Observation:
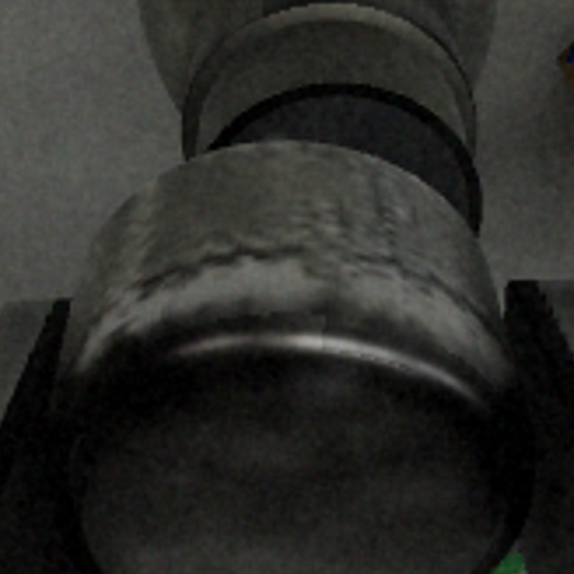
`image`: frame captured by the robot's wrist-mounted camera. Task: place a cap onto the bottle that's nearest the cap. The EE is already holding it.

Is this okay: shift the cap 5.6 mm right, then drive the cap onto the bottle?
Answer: Yes. It's already straight, so go ahead.
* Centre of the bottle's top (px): [336, 217]
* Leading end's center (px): [284, 317]
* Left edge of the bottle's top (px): [186, 225]
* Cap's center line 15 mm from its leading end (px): [286, 427]
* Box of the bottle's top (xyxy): [189, 83, 482, 333]
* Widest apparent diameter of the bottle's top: 293 px
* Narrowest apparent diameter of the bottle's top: 249 px
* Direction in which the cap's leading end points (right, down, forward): [-0.07, -0.63, 0.77]

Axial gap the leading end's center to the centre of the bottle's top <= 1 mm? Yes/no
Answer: No
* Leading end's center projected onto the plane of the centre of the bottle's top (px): [283, 214]
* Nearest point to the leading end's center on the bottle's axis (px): [344, 320]
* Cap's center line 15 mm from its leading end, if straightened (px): [286, 424]
